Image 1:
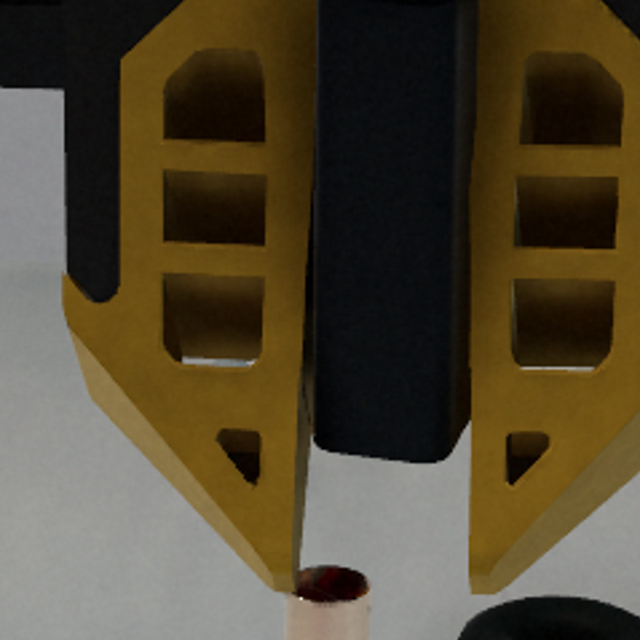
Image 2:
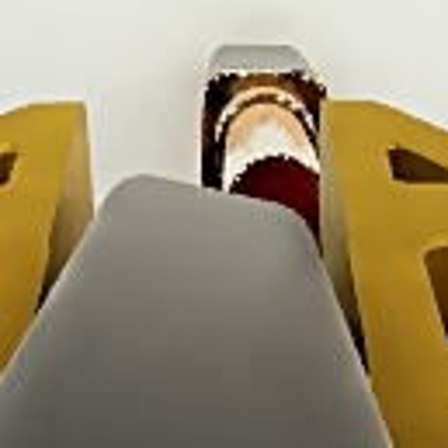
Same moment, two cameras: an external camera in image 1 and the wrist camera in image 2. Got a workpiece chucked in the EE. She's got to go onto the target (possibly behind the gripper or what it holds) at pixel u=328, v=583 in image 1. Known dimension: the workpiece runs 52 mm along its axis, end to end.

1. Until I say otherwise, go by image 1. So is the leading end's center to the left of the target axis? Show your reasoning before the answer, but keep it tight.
Leading end at [393, 427], target at [328, 583]
Gap along the axis ≈ 17.6 mm
Pushed straight on, it lands at [389, 576]
Its miss has a component of 60.6 px to the right
Scale that way ≈ 9.37 px/mm
Offset = 60.6 / 9.37 = 6.5 mm
=> no
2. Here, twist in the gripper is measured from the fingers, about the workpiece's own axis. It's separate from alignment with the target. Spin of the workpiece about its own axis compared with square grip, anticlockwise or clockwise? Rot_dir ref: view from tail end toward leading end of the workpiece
clockwise
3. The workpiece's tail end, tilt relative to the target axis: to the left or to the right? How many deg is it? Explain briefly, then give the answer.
Leading end at [393, 427]
30 mm back along its center line: [395, 169]
If it were straight, that would be at [399, 166]
The difference has a component of 3.5 px to the left
At about 9.64 px/mm, that's 3.5 / 9.64 = 0.4 mm
Its tail end leans asin(0.4 / 30) = 1° that way, so its leading end points to the right
=> 1° left
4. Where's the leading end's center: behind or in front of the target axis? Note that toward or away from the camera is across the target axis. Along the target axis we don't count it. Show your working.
Leading end at [393, 427], target at [328, 583]
Gap along the axis ≈ 17.6 mm
Pushed straight on, it lands at [389, 576]
Its miss has a component of 8.2 px away from the viewer
Scale that way ≈ 4.16 px/mm
Offset = 8.2 / 4.16 = 2.0 mm
=> behind
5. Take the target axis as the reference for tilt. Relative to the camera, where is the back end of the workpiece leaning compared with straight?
Toward the camera
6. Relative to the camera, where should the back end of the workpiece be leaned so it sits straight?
Away from the camera
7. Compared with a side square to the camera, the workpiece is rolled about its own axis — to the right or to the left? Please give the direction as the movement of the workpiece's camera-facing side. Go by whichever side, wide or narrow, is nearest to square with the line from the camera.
left
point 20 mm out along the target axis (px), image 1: [331, 413]
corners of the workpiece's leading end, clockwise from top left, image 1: [343, 389], [477, 405], [443, 467], [307, 449]
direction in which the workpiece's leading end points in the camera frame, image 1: [0.00, 0.87, 0.48]
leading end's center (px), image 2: [194, 311]
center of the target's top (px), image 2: [279, 214]
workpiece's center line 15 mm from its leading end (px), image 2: [188, 386]
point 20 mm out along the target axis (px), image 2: [291, 282]
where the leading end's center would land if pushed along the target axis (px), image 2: [201, 245]
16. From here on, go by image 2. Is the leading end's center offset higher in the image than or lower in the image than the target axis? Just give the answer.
lower
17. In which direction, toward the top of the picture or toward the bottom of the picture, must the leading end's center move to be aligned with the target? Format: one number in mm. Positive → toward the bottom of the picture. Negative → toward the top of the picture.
-2.3
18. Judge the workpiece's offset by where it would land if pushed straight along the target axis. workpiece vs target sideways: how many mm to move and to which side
6.3 mm, right
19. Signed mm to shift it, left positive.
-6.3 mm
